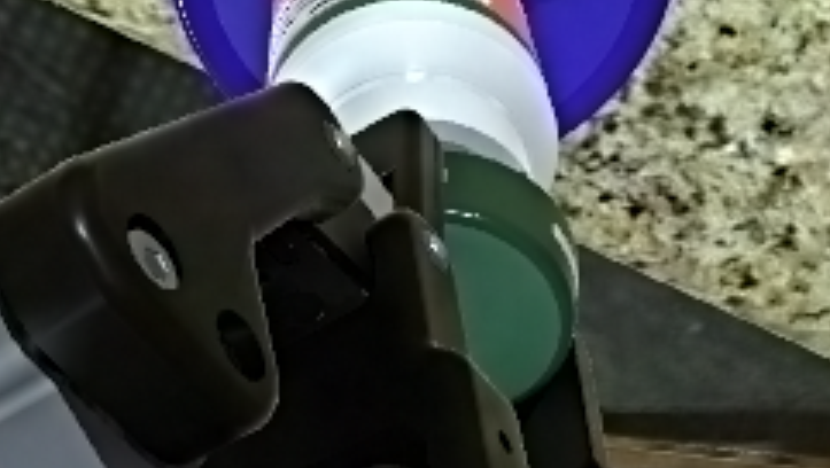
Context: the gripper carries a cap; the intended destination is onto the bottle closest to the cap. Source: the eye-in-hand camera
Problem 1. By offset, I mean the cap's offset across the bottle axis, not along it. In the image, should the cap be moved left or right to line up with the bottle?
Left
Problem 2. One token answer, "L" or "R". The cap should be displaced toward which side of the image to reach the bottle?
L
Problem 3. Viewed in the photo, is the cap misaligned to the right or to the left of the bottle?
Right
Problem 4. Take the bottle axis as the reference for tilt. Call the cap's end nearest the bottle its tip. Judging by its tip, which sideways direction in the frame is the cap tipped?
Right
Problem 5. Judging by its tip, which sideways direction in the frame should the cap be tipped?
Left
